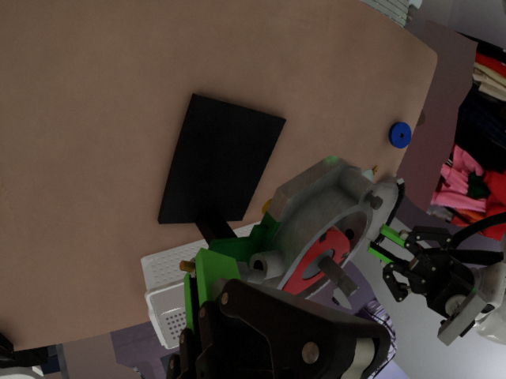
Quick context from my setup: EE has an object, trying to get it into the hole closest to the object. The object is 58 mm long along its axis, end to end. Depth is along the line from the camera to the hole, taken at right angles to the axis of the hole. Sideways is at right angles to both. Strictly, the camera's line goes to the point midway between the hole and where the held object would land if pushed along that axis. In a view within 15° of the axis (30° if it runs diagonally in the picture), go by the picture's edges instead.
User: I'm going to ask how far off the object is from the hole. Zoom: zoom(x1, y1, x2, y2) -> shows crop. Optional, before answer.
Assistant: zoom(200, 240, 300, 340)
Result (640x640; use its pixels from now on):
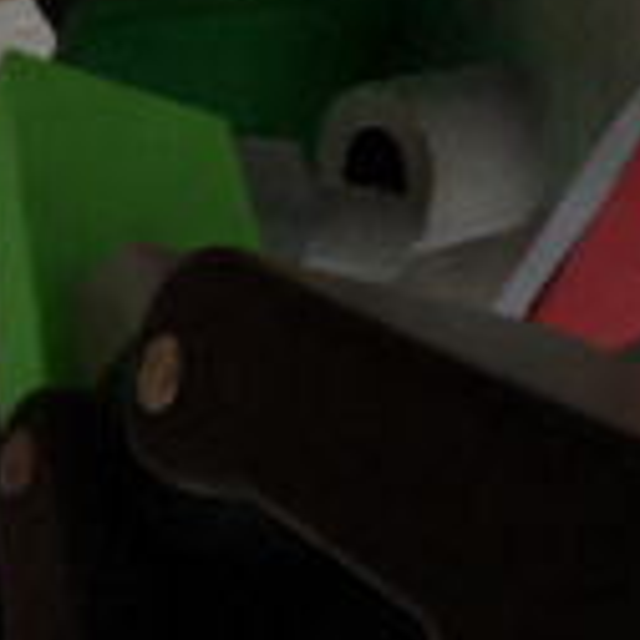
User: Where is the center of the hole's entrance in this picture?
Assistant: (373, 171)
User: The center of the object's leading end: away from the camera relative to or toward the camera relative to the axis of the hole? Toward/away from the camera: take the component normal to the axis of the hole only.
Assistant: toward
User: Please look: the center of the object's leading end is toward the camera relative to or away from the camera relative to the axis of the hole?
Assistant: toward
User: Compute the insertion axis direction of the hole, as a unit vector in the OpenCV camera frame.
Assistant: [0.78, 0.04, 0.62]
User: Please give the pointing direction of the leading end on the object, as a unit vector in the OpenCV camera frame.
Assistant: [0.77, 0.30, 0.57]
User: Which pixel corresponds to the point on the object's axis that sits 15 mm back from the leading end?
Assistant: (272, 222)
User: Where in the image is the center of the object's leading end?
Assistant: (385, 236)
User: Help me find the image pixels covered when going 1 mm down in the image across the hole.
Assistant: 8.9
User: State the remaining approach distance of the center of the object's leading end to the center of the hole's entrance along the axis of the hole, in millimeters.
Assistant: 4.3 mm
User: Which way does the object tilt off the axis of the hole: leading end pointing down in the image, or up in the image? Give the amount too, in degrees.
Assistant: down, 15°
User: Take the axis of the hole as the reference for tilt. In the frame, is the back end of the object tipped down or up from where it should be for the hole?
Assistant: up
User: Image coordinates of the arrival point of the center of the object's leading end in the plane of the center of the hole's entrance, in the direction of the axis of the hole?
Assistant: (416, 230)
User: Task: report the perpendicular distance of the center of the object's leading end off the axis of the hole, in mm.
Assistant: 9.0 mm
